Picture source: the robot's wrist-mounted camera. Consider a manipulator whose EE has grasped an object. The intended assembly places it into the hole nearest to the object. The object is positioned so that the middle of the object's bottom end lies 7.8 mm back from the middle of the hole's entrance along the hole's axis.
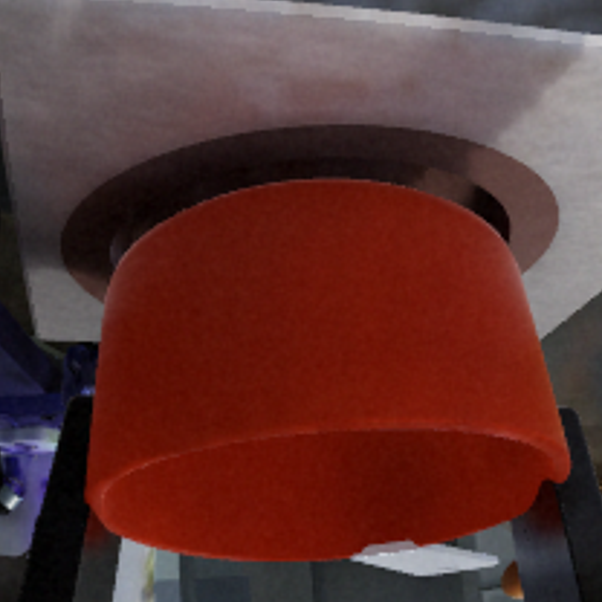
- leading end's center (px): (312, 286)
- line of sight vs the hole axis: 66°
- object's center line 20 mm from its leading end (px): (322, 414)
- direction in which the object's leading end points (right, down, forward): [-0.10, -0.79, 0.60]
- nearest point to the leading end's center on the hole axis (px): (315, 305)

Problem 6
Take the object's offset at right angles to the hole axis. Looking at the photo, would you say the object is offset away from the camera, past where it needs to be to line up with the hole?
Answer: No

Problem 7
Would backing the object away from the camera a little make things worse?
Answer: No

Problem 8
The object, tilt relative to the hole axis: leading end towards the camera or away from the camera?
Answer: away

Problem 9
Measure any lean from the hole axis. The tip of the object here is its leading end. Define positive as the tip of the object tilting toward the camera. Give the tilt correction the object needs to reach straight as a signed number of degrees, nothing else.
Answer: 8
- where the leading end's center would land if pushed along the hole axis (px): (308, 237)
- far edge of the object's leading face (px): (318, 366)
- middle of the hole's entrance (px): (312, 258)
